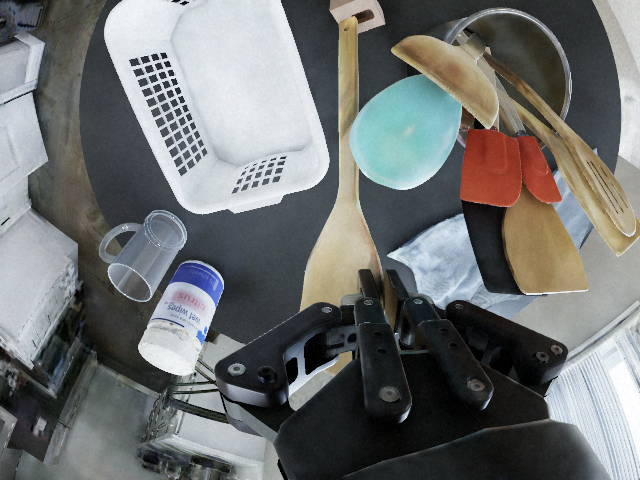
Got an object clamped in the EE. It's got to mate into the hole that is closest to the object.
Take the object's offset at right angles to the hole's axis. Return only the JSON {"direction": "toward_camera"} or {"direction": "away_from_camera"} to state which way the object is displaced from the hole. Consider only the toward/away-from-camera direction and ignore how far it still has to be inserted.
{"direction": "toward_camera"}
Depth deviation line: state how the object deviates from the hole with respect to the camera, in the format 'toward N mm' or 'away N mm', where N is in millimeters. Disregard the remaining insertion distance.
toward 2.3 mm
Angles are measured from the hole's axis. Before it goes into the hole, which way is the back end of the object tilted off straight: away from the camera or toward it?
The back end is tilted 8° away from the camera.
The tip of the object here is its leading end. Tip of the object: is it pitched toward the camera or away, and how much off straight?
Toward, 8°
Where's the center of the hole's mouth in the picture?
[362, 16]
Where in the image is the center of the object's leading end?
[348, 20]
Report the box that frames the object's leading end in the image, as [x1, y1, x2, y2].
[339, 15, 357, 25]
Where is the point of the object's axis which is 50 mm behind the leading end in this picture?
[348, 50]
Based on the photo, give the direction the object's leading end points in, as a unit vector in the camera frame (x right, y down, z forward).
[0.06, -0.98, 0.20]
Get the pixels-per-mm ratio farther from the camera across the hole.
0.8
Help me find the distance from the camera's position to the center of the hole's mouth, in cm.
33.2 cm
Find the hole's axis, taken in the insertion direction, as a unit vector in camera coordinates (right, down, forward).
[0.07, -0.94, 0.34]
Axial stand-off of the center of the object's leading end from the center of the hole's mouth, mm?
Hard to tell from this far: roughly 1 to 36 mm. A closer look would help.
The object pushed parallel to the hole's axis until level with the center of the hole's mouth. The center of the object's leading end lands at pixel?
[348, 15]
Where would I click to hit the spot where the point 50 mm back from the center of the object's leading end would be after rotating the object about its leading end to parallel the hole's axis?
[348, 44]
